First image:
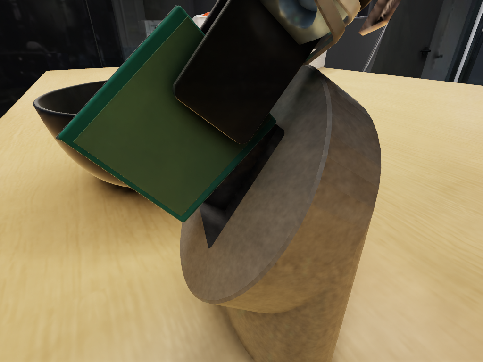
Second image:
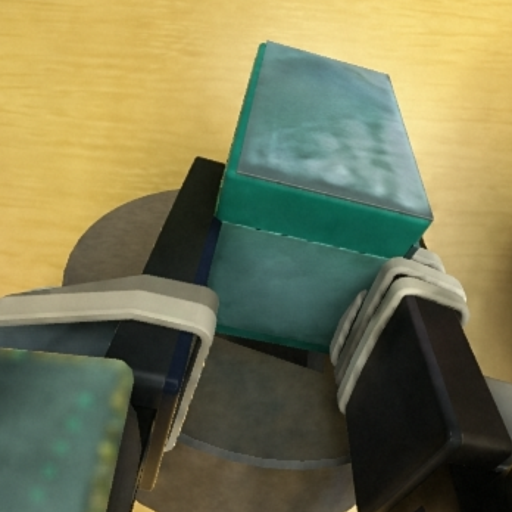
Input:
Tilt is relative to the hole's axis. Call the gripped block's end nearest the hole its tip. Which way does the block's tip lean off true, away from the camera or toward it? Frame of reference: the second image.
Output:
Away
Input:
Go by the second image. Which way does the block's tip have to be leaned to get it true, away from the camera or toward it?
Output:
Toward
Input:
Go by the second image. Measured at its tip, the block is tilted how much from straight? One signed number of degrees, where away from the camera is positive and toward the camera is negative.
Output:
+16°
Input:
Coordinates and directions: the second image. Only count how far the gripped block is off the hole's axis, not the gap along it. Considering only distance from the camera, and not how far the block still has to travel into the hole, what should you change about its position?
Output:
Move it farther from the camera
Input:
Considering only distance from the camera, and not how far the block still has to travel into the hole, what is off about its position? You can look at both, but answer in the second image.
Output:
It is too close to the camera
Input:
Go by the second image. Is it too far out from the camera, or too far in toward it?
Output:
Too far in toward the camera, 1.8 mm.
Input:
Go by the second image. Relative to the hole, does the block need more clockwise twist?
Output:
Yes.
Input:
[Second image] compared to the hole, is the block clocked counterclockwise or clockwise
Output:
counterclockwise
